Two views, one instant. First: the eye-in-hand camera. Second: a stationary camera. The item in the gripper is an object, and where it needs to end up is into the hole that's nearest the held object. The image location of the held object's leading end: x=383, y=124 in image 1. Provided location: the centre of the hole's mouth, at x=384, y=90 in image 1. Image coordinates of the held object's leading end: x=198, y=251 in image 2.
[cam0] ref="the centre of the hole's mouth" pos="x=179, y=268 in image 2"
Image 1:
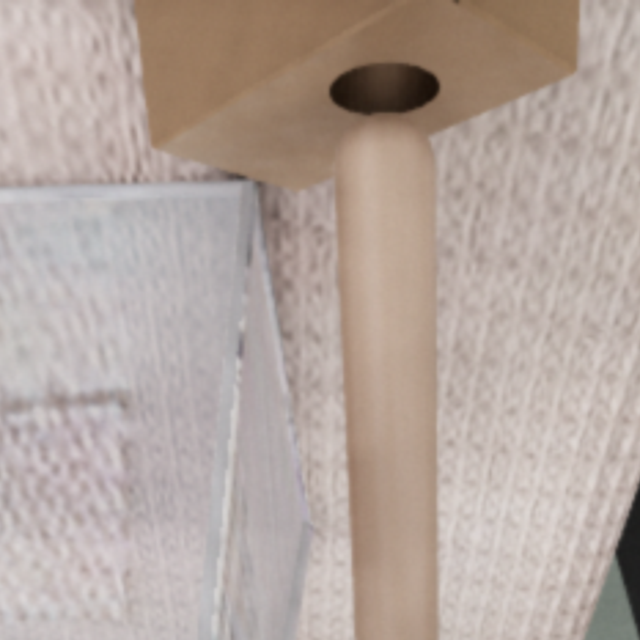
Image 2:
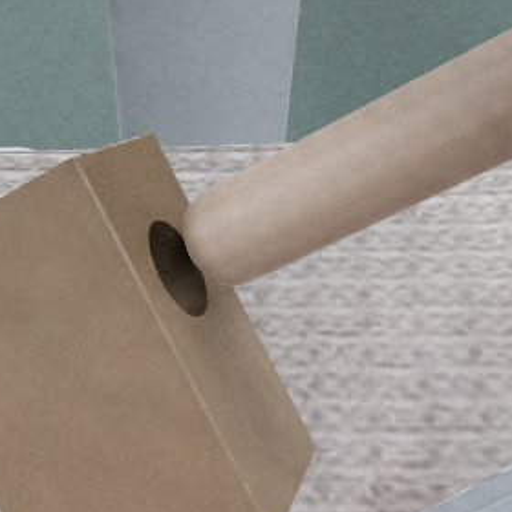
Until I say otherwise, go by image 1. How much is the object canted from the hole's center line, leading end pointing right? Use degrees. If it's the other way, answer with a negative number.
0

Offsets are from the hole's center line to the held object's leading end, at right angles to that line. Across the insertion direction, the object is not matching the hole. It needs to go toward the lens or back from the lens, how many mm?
Back from the lens, 2.1 mm.

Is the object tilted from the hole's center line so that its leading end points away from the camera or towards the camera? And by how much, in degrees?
away, 1°

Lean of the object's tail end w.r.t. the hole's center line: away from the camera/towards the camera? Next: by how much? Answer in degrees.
towards, 1°

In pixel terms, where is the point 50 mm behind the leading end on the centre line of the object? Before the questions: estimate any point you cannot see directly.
x=393, y=484

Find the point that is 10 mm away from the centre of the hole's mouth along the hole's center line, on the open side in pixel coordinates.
x=386, y=171

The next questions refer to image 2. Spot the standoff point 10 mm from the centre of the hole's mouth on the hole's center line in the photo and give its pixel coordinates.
x=233, y=241

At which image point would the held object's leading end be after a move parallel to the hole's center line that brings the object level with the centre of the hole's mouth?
x=171, y=263

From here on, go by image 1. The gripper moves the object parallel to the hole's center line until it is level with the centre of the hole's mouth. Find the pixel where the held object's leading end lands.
x=382, y=84
